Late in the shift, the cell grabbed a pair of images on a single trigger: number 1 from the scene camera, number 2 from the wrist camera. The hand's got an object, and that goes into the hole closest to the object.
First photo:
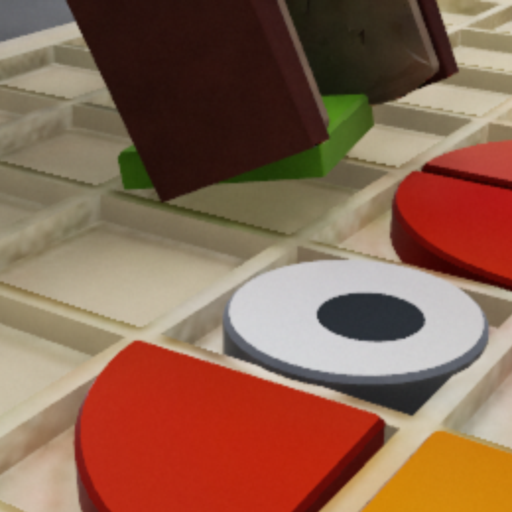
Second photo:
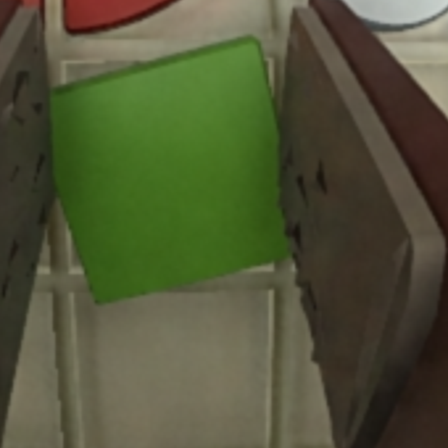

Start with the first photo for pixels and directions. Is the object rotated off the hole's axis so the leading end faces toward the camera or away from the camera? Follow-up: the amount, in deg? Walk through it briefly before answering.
Leading end at (254, 155)
10 mm back along its center line: (242, 77)
If it were straight, that would be at (255, 78)
The difference has a component of 2.2 px away from the camera
At about 2.12 px/mm, that's 2.2 / 2.12 = 1.0 mm
Its back end leans asin(1.0 / 10) = 6° that way, so its leading end points toward the camera
Answer: toward, 6 degrees

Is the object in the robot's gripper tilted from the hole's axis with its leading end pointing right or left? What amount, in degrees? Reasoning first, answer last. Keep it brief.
Leading end at (254, 155)
10 mm back along its center line: (242, 77)
If it were straight, that would be at (255, 78)
The difference has a component of 12.8 px left
At about 7.96 px/mm, that's 12.8 / 7.96 = 1.6 mm
Its back end leans asin(1.6 / 10) = 9° that way, so its leading end points right
Answer: right, 9 degrees

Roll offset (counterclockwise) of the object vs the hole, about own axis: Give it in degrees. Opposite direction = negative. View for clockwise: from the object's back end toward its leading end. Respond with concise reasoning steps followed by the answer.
Across its leading end, its midline runs from (162, 162) to (351, 148)
Matched to the hole, that would run from (174, 155) to (342, 155)
So it's rolled about 14° counterclockwise
Answer: 14
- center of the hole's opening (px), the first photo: (253, 180)
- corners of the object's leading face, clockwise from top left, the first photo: (121, 190), (197, 138), (375, 124), (324, 177)
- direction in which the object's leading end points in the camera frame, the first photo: [0.15, 0.91, 0.38]
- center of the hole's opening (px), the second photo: (169, 168)
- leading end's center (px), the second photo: (172, 169)
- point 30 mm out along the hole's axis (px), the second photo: (172, 204)
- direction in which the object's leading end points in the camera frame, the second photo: [-0.02, -0.25, 0.97]
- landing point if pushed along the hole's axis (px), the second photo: (171, 166)
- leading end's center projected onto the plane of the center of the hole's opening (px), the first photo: (253, 181)

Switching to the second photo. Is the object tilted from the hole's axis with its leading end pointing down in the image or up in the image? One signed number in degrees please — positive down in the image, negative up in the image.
-11

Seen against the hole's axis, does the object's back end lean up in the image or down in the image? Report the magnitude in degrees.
down, 11 degrees
